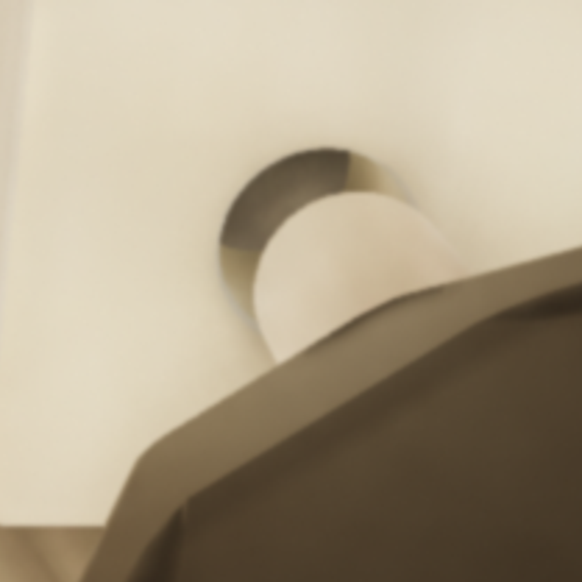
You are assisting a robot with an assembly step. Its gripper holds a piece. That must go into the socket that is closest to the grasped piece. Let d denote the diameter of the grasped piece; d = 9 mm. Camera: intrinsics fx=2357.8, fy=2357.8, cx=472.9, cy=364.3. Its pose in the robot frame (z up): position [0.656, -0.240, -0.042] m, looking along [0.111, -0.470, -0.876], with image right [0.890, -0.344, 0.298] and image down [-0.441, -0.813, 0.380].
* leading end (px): (352, 287)
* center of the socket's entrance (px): (322, 250)
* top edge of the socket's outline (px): (320, 151)
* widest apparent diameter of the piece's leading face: 203 px
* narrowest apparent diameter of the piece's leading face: 189 px
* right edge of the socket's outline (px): (422, 240)
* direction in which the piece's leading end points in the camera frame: [-0.24, -0.32, 0.92]
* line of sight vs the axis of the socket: 24.5°
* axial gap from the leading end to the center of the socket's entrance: 4.5 mm
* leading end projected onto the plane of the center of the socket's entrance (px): (327, 253)

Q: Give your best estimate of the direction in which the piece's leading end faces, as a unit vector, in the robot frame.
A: [0.02, -0.09, -1.00]

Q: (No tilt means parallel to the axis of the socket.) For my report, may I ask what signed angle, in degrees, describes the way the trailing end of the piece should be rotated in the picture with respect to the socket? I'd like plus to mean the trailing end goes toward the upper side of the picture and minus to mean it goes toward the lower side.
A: -4.3°

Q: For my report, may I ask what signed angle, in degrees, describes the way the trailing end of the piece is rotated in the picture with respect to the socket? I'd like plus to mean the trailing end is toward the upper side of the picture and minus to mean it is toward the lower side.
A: +4.3°

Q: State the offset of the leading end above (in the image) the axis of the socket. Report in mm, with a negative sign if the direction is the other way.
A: -0.2

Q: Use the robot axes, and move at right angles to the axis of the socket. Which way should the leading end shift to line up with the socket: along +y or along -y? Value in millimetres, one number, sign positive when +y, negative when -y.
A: 0.2
